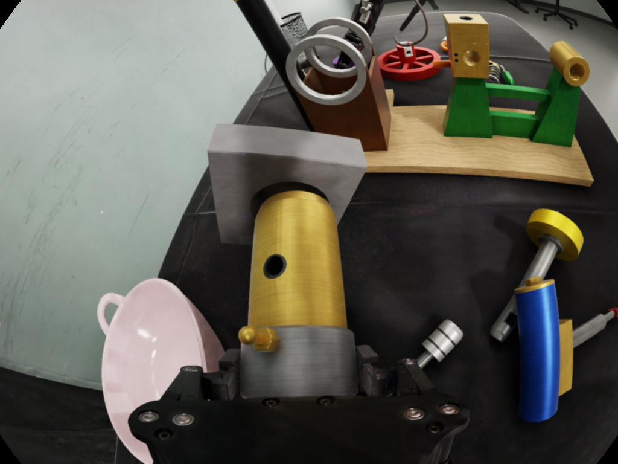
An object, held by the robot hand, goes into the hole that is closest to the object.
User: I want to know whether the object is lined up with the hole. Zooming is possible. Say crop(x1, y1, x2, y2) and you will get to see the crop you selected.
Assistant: crop(110, 94, 480, 464)
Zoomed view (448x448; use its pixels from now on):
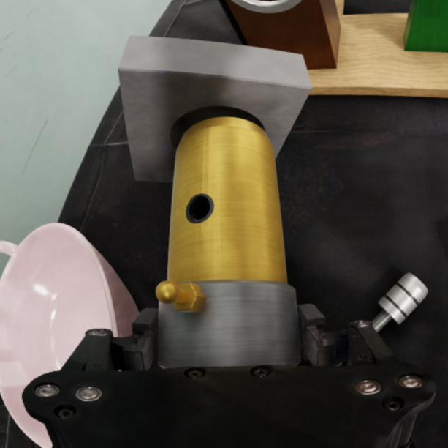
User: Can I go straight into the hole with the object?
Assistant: No. Shift the object 3.7 mm to the left and 5.1 mm away from the viewer. Then slide it straight in.
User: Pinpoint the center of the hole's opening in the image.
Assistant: (217, 138)
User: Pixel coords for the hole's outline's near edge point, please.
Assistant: (216, 105)
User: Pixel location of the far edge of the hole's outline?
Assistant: (218, 164)
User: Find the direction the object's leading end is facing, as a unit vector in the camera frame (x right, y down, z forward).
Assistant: [-0.04, -0.84, 0.54]
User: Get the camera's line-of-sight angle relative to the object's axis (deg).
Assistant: 53
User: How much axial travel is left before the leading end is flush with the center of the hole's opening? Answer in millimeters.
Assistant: 8.6 mm
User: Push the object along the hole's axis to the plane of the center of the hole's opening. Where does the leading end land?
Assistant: (224, 132)
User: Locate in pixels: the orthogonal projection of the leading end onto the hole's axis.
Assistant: (218, 151)
